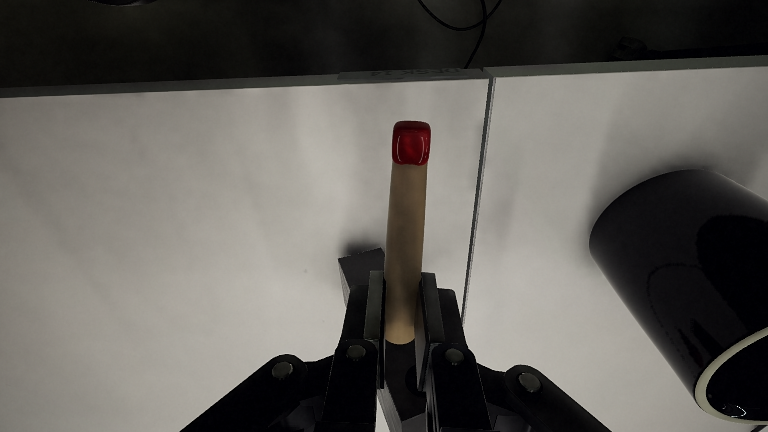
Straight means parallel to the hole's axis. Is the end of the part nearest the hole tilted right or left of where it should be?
left
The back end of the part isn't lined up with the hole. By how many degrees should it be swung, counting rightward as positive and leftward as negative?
-4°
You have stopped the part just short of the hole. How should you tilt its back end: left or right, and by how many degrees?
Left, 4°
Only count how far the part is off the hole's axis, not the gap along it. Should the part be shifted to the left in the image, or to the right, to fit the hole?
It should be shifted to the right.
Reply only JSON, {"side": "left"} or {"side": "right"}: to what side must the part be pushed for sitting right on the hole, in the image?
{"side": "right"}
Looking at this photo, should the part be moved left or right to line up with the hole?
It should be moved right.
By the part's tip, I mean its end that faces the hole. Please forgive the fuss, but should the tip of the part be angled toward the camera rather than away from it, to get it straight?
No
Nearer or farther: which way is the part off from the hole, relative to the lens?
Farther
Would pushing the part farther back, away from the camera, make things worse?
Yes
